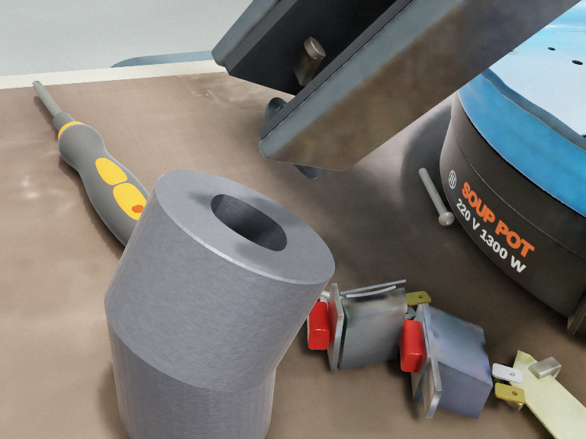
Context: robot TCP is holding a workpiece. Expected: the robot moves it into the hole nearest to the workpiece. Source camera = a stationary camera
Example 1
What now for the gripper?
Swing the workpiece's tail end 23 deg left and 11 deg to the far side, pivoting on its leading end. Then push it straight in.

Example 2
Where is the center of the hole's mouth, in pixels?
x=249, y=221

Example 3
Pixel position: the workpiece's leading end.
x=293, y=138

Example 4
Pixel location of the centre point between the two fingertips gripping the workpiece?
x=282, y=113

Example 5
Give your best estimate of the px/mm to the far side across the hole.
1.4

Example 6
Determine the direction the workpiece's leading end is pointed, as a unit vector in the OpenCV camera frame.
[-0.75, 0.51, 0.43]

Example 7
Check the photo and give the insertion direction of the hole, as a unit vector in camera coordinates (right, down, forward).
[-0.46, 0.83, 0.32]

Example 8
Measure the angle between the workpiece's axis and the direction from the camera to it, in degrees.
69 deg

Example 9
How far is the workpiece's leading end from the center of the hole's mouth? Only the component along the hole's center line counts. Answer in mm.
25 mm

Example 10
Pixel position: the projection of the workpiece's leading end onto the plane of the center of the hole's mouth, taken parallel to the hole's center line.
x=249, y=220

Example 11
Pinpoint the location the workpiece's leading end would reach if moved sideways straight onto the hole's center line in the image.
x=293, y=138

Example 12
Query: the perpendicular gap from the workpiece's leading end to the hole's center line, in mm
0 mm
